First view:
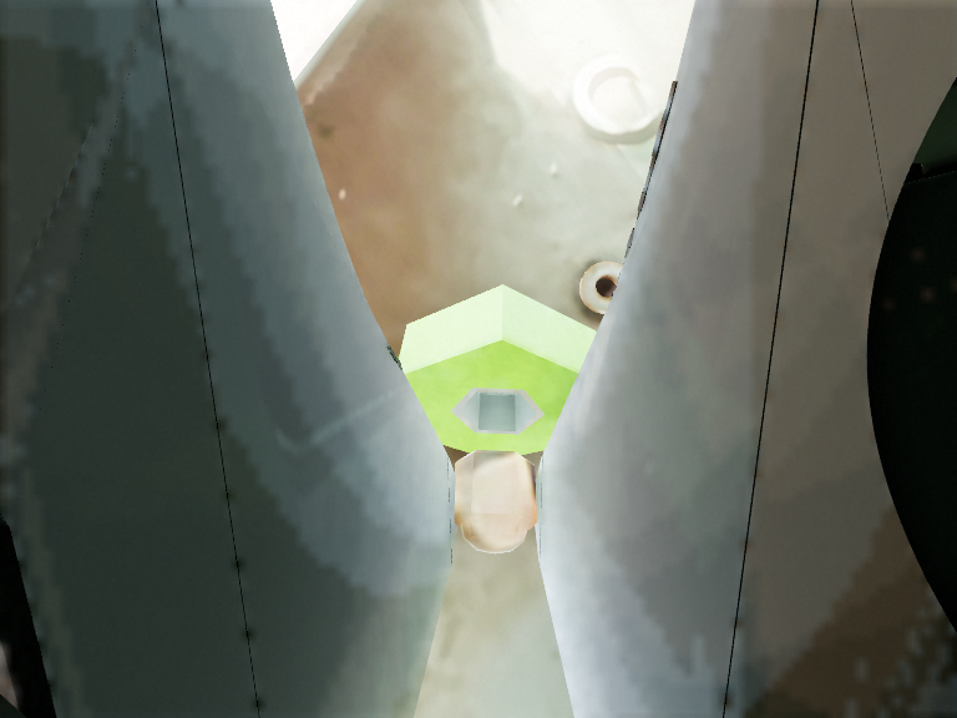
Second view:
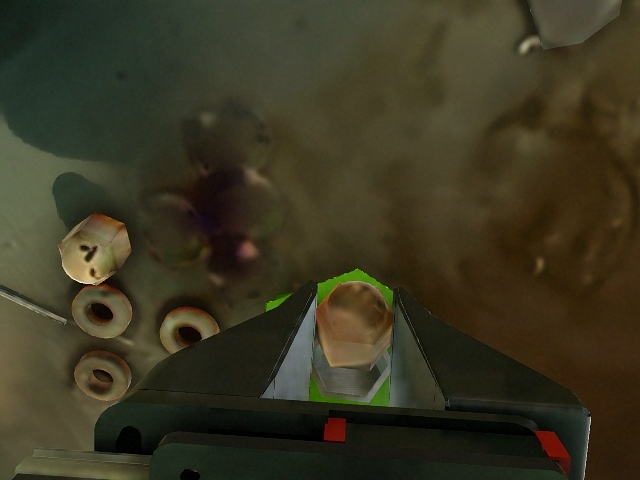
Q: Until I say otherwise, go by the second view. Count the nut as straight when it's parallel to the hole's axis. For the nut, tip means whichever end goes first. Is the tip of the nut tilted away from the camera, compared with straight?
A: No
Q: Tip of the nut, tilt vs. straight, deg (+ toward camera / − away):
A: 8°
